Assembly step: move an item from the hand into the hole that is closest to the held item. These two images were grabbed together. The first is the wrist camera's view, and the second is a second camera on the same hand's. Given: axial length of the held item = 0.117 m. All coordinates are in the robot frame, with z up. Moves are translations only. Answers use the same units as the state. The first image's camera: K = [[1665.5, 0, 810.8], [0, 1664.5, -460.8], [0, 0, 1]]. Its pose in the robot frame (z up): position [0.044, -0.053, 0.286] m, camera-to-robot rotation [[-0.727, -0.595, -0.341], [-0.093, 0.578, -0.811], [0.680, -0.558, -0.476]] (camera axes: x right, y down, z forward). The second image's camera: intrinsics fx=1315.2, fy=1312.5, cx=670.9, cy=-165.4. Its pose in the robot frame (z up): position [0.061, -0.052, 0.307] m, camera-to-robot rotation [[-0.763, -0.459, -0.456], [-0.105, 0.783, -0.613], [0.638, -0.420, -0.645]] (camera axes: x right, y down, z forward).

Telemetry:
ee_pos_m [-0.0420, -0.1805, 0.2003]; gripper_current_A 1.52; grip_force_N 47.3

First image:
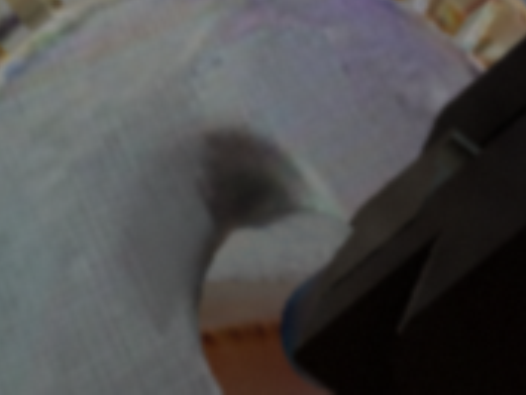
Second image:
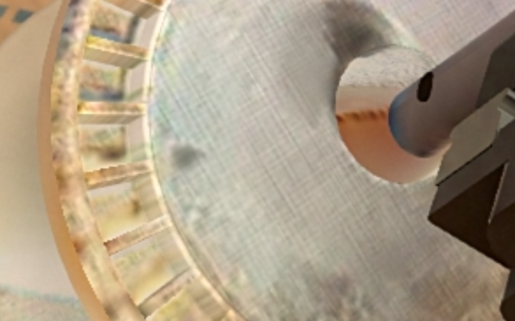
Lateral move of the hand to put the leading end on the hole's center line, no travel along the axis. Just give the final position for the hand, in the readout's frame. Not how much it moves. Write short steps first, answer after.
Now at [-0.0420, -0.1805, 0.2003]
Move by [0.0030, -0.0020, 0.0000]
x: -0.0420 + 0.0030 = -0.0390
y: -0.1805 - 0.0020 = -0.1825
z: 0.2003 + 0.0000 = 0.2003
So: [-0.0390, -0.1825, 0.2003]

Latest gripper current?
1.52 A
